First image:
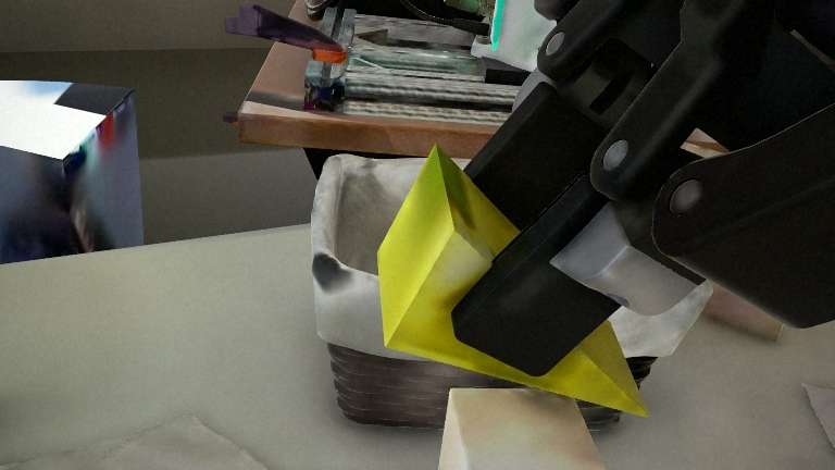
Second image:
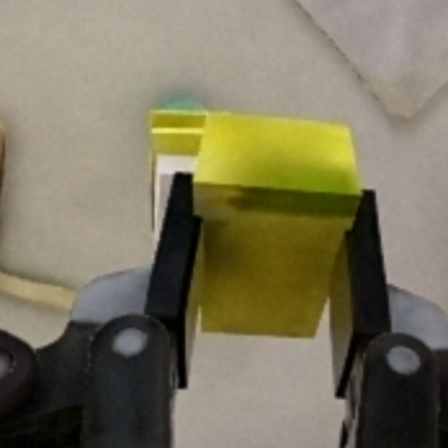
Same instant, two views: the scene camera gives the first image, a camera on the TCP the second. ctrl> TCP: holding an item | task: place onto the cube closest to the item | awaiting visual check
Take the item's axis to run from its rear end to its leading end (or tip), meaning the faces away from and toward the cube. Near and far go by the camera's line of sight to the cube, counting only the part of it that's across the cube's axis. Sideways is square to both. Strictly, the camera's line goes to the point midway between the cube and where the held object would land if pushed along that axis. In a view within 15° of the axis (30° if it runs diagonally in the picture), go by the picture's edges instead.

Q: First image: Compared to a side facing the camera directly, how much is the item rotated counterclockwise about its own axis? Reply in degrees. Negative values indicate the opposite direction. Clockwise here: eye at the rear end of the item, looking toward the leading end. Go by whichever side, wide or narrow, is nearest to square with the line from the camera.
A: 33
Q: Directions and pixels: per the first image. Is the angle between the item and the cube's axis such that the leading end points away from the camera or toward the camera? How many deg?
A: Away, 2°
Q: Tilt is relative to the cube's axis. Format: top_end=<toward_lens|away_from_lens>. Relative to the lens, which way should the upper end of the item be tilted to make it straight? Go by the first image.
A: top_end=away_from_lens
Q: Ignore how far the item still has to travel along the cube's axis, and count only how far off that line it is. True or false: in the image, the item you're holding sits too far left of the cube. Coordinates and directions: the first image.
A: True
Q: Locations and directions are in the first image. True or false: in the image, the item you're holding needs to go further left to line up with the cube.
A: False
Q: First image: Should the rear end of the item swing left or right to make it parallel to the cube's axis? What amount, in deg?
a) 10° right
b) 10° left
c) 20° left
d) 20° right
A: c
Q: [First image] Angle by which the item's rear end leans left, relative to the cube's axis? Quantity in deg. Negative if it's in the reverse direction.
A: -20
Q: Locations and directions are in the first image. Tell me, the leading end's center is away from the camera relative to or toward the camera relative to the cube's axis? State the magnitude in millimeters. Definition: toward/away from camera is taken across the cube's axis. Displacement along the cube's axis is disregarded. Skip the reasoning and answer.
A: Away, 8.8 mm
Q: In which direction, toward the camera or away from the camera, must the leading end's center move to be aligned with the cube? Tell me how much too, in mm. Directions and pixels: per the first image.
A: Toward, 8.8 mm
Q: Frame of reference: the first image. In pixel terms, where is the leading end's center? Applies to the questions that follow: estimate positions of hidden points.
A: (510, 334)
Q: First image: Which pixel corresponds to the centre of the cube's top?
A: (525, 429)
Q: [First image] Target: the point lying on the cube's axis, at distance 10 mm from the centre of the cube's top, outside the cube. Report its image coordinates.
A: (533, 391)
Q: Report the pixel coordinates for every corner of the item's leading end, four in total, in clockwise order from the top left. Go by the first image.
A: (376, 252), (608, 323), (647, 418), (384, 347)
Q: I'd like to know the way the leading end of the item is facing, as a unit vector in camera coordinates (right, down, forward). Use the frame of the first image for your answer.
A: [-0.42, 0.75, 0.51]
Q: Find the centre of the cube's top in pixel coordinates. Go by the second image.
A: (213, 231)
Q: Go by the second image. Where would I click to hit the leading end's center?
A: (267, 237)
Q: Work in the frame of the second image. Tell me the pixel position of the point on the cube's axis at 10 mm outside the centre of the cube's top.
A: (217, 242)
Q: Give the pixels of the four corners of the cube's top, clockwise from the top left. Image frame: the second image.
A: (156, 173), (274, 178), (266, 284), (153, 284)
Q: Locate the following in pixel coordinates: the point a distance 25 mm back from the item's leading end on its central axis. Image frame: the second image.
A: (265, 306)
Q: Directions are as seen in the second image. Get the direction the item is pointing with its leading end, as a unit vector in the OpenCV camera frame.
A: [-0.04, -0.58, 0.82]
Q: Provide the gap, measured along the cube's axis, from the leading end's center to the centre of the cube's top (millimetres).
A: 16.8 mm
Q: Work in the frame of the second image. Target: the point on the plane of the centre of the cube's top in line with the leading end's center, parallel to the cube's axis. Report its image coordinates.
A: (256, 219)
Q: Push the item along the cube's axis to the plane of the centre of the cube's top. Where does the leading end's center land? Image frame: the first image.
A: (498, 397)
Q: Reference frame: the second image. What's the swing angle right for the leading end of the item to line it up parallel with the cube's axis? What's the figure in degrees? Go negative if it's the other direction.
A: -16
